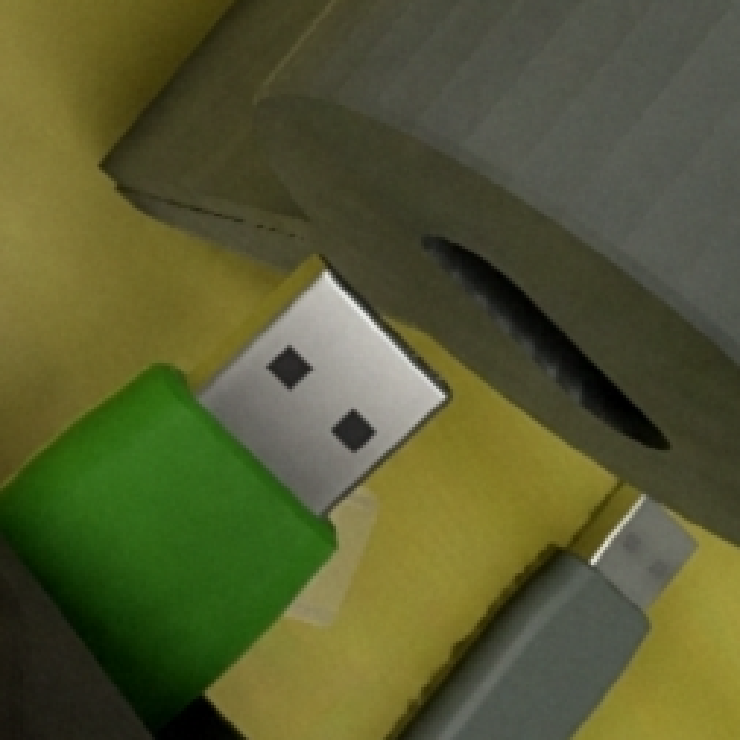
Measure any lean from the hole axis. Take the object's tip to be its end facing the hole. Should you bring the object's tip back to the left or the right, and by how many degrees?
The left, 8°
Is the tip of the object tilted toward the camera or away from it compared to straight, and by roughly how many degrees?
Toward the camera, 11°
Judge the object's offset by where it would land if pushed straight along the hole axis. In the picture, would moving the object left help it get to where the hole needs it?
No
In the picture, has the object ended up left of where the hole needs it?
Yes
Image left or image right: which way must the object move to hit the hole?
Image right
